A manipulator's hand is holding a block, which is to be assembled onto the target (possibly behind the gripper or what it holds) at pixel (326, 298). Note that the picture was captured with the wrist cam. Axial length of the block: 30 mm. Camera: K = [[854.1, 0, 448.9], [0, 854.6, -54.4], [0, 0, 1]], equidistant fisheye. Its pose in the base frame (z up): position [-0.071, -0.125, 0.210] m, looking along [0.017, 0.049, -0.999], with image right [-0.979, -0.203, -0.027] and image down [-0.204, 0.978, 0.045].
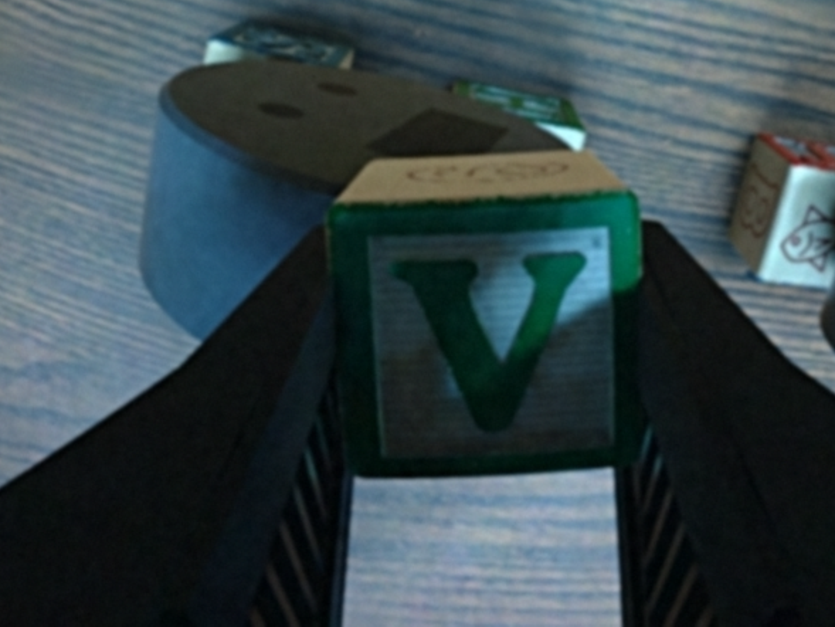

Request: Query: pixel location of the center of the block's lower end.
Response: (484, 266)

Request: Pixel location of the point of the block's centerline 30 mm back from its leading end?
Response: (488, 347)

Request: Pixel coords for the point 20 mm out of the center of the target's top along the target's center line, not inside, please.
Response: (298, 371)

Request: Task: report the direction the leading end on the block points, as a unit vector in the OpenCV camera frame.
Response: [0.03, 0.11, 0.99]

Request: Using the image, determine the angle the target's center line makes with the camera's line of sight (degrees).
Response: 28.0°

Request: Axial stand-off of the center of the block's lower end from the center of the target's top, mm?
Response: 4.1 mm

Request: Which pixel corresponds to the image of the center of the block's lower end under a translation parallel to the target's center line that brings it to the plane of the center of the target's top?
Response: (484, 254)

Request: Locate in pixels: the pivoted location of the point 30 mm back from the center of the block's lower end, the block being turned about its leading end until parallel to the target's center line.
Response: (488, 390)

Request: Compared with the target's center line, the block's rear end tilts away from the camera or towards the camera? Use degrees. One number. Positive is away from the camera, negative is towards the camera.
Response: -8.8

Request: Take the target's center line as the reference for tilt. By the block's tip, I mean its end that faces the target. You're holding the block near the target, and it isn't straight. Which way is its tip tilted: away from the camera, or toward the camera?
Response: away

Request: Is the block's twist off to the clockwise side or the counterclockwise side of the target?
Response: counterclockwise

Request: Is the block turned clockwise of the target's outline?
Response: No.

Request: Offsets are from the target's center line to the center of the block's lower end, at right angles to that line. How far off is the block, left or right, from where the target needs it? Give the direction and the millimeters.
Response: 19.7 mm right

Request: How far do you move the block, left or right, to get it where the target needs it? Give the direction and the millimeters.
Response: 19.7 mm left

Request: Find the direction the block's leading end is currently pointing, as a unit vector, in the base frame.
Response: [-0.03, 0.15, -0.99]

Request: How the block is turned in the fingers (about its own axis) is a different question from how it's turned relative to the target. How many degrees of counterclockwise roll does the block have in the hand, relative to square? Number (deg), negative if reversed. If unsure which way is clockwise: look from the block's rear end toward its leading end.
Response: 2.1

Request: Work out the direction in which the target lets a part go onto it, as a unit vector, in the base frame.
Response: [0.00, 0.00, -1.00]

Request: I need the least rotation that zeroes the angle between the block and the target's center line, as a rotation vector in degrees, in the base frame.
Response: [-9, -2, 0]

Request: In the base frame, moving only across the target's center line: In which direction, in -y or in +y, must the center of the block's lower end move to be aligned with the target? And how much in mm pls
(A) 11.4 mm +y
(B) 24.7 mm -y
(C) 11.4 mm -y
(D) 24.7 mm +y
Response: A

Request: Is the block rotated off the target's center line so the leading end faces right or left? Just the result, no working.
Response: right

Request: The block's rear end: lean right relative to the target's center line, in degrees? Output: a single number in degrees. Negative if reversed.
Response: -1.7

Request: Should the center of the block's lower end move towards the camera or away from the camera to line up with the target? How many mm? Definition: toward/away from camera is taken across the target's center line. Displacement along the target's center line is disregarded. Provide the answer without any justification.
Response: away, 10.9 mm
